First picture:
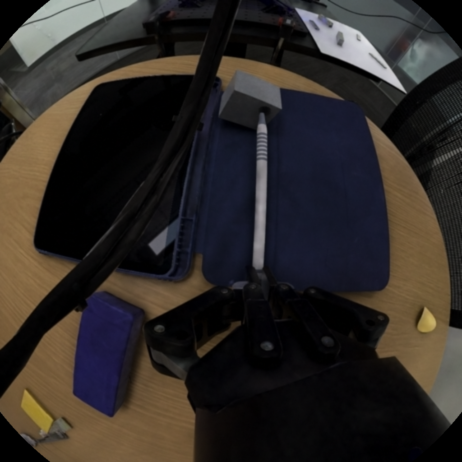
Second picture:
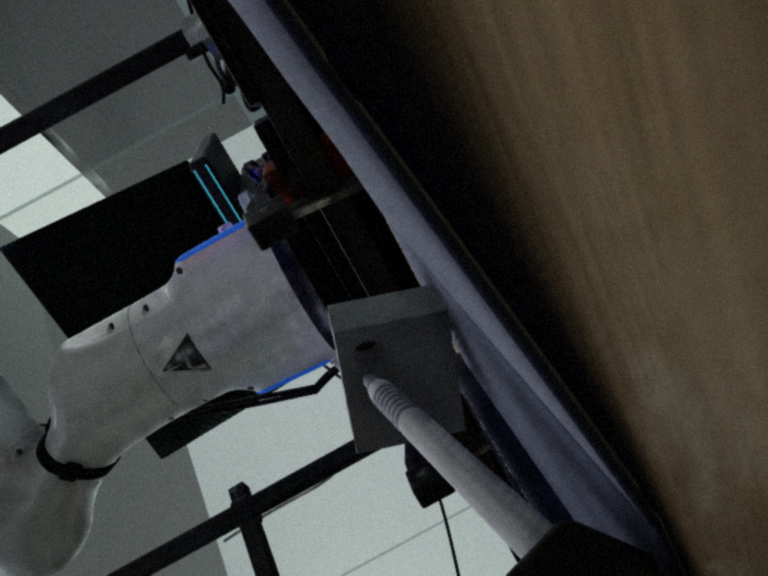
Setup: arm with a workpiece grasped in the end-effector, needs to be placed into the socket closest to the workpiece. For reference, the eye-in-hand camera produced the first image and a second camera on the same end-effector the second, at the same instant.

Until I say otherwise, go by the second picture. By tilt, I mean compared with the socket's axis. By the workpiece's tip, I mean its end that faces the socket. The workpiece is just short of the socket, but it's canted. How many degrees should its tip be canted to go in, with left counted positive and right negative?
-10°
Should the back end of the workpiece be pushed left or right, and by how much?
Left, 10°
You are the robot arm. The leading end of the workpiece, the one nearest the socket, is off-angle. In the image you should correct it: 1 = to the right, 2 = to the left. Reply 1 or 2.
1
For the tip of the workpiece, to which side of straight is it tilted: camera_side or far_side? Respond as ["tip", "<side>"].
["tip", "far_side"]
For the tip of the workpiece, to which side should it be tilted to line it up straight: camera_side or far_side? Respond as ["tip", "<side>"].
["tip", "camera_side"]
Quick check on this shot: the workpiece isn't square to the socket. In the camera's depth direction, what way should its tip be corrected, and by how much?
Toward the camera, 4°
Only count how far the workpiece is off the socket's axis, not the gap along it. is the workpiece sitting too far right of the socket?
no
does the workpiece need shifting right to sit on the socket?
yes
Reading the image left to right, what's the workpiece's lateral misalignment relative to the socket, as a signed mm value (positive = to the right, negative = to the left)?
-3 mm
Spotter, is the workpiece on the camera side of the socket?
No
